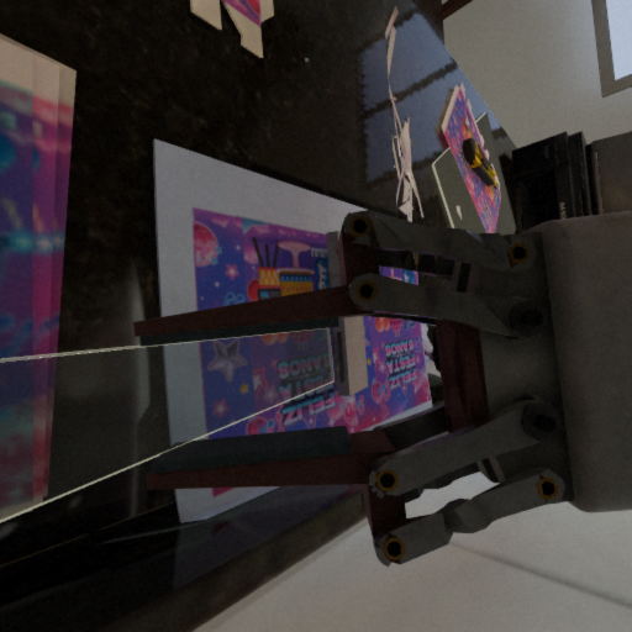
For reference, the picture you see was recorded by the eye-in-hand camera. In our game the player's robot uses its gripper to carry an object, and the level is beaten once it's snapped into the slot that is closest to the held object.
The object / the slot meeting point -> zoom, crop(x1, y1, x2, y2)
crop(200, 230, 410, 440)
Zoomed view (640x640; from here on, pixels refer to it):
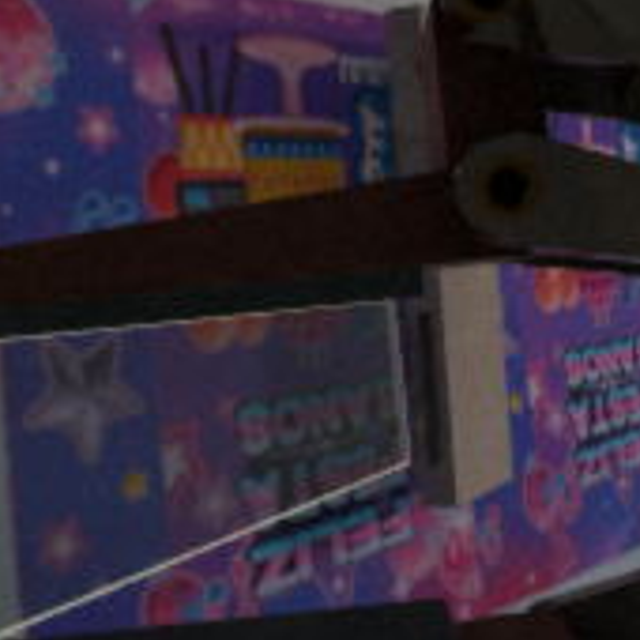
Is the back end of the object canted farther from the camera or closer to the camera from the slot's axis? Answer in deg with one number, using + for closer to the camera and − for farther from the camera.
-1
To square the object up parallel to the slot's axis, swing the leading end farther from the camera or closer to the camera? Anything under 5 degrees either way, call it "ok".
ok
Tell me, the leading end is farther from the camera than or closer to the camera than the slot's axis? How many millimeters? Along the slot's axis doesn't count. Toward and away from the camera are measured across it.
3 mm closer
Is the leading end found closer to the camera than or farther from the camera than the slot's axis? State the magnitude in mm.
3 mm closer
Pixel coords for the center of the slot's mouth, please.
[429, 390]
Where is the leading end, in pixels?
[398, 380]
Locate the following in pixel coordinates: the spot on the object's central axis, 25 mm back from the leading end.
[341, 394]
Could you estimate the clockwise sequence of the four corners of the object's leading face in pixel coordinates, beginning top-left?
[384, 297], [395, 296], [412, 463], [402, 463]
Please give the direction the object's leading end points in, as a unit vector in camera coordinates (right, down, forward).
[0.46, -0.02, 0.89]
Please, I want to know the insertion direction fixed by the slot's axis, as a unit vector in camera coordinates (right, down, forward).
[0.46, 0.00, 0.89]
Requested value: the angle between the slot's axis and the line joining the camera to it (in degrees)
24
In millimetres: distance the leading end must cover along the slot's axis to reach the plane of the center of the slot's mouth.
22 mm
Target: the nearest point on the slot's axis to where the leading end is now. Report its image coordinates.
[388, 401]
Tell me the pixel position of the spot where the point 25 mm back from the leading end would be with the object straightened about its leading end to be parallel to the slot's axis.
[342, 392]
